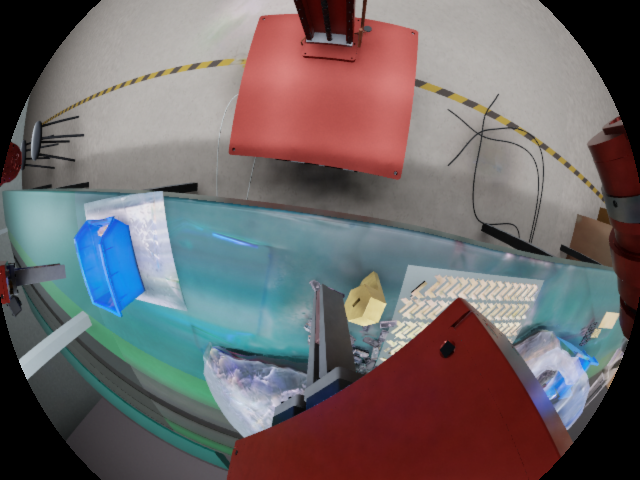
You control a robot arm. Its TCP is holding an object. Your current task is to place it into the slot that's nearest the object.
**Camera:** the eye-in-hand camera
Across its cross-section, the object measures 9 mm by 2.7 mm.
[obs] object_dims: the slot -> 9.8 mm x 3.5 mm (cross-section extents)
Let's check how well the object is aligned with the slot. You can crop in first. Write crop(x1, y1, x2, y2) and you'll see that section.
crop(310, 260, 410, 360)
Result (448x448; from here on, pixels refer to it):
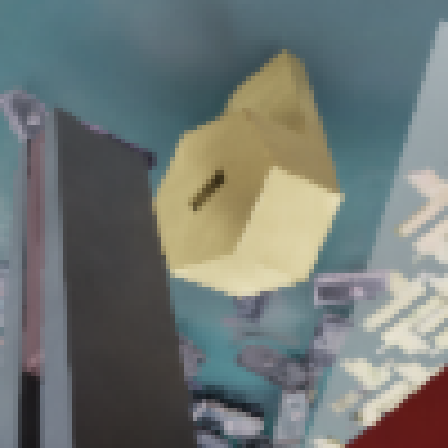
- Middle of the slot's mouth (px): (207, 190)
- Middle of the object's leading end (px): (141, 175)
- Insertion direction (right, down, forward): [0.81, 0.45, 0.38]
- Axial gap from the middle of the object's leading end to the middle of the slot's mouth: 14.3 mm
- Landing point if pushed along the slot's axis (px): (197, 198)

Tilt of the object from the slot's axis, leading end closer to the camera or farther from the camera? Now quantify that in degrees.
Hard to tell from this view: probably between 13° closer and 16° farther. A closer look or another angle would help.

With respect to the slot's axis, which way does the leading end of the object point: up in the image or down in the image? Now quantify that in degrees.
Unclear from this view: probably between 25° up and 4° down. A closer look or another angle would help.

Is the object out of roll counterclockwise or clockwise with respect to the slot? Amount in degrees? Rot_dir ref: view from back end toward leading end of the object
Hard to tell from this view: somewhere between 12° clockwise and 25° counterclockwise. I'd look again from closer, or from another side.
